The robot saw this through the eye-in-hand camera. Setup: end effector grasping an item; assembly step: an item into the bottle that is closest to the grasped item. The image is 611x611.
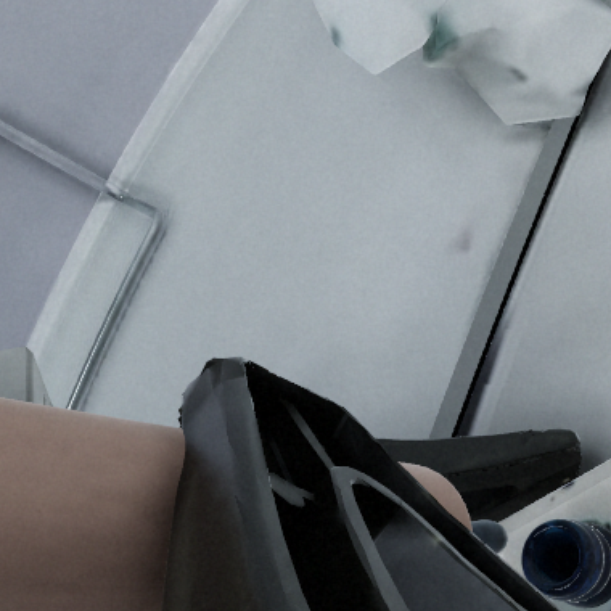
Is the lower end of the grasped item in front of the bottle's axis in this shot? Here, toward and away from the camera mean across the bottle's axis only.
no
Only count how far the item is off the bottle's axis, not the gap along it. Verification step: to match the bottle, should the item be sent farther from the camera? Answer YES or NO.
NO
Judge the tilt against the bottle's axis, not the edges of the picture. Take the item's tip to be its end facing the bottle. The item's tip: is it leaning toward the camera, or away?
away
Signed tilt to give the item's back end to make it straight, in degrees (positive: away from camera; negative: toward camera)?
+9°
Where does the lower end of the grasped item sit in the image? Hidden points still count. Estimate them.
(495, 538)
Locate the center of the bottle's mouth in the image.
(553, 556)
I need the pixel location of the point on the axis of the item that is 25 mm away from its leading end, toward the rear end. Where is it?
(405, 538)
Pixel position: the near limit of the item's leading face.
(510, 542)
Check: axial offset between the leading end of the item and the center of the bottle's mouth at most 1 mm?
no
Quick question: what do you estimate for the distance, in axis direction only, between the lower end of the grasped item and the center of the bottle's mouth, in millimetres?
12.8
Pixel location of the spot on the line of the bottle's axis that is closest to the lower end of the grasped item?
(512, 545)
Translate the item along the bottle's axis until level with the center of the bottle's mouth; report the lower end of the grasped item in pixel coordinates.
(537, 550)
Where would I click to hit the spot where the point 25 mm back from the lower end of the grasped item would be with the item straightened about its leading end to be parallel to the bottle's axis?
(382, 504)
